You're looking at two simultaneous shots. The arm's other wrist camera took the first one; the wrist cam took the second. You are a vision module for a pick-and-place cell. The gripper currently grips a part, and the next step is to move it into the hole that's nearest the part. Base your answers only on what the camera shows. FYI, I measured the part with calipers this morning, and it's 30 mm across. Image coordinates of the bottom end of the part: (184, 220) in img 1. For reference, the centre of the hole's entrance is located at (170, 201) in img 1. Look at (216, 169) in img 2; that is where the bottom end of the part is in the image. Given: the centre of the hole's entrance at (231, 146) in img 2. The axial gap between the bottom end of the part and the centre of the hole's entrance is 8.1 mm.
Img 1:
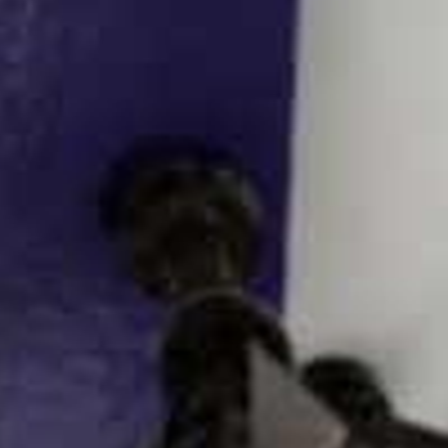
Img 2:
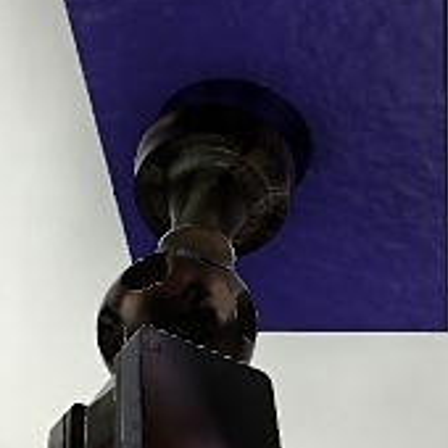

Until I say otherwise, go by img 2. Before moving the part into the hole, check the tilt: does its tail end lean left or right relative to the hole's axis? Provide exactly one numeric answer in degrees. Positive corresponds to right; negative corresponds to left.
0.7
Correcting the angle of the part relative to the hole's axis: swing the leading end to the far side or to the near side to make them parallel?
near side
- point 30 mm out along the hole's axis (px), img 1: (194, 270)
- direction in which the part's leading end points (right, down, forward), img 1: [-0.03, -0.37, 0.93]
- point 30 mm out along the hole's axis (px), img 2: (209, 251)
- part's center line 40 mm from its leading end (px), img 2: (188, 309)
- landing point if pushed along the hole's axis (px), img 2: (222, 143)
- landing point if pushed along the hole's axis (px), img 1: (178, 203)
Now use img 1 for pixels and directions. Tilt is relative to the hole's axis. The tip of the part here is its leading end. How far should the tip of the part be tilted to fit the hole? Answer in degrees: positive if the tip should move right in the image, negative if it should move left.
-3.4°
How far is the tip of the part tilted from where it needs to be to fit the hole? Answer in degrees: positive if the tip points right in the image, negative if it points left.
+3.4°
